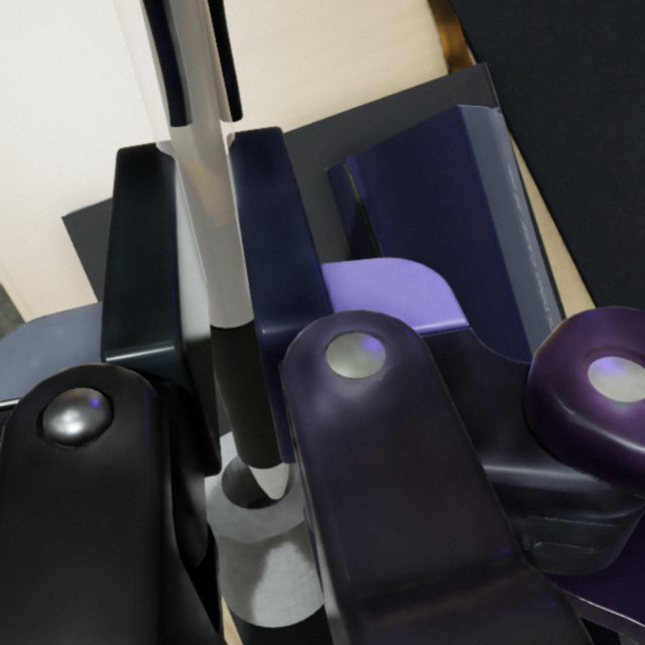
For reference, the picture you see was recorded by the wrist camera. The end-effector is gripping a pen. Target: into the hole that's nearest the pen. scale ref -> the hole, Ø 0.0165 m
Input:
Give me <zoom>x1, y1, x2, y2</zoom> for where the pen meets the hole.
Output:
<zoom>160, 300, 450, 590</zoom>
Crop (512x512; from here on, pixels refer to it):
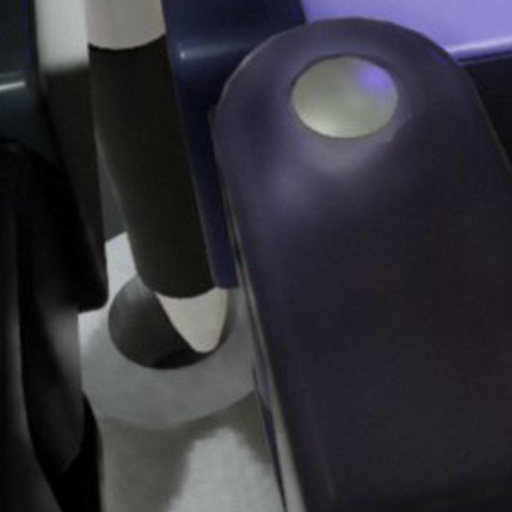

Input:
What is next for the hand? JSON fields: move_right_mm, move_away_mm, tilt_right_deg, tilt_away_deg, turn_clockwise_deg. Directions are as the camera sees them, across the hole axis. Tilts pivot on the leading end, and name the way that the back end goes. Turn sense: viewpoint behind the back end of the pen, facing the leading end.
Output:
{"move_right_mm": -3.2, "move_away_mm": 6.4, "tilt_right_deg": 1, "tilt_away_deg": 5, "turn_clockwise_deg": 0}

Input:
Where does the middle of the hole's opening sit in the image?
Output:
(172, 312)

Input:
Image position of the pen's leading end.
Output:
(204, 338)

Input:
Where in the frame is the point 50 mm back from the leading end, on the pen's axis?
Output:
(140, 51)

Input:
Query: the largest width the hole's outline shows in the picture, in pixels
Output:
133 px

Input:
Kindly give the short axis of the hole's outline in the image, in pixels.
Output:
106 px

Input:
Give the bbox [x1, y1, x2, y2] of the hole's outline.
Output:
[107, 260, 237, 369]

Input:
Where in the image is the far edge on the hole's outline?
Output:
(162, 262)

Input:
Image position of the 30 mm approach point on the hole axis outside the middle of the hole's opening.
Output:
(135, 146)

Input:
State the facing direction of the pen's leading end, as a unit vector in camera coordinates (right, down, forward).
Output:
[0.07, 0.71, 0.70]

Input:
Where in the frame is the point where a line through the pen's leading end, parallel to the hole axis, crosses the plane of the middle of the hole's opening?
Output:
(206, 348)

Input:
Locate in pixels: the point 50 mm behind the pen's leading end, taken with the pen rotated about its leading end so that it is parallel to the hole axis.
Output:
(141, 21)
